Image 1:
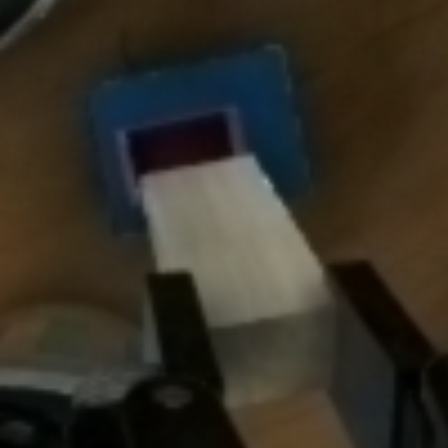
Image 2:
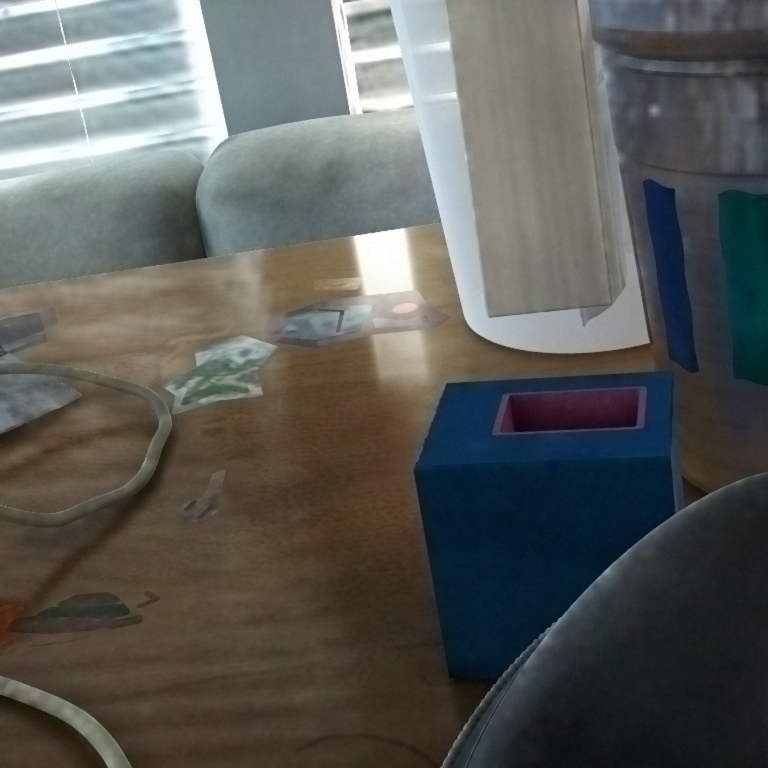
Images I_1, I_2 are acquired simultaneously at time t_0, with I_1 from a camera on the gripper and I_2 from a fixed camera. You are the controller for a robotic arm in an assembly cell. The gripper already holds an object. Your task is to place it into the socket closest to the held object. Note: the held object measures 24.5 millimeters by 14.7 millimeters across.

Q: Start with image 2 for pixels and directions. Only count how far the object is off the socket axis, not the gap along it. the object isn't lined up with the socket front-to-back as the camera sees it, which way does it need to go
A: forward, toward the camera

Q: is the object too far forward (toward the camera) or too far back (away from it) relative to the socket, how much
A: too far back, 8 mm

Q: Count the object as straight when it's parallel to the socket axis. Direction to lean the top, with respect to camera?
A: Toward the camera.

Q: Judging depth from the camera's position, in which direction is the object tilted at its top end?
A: Away from the camera's position
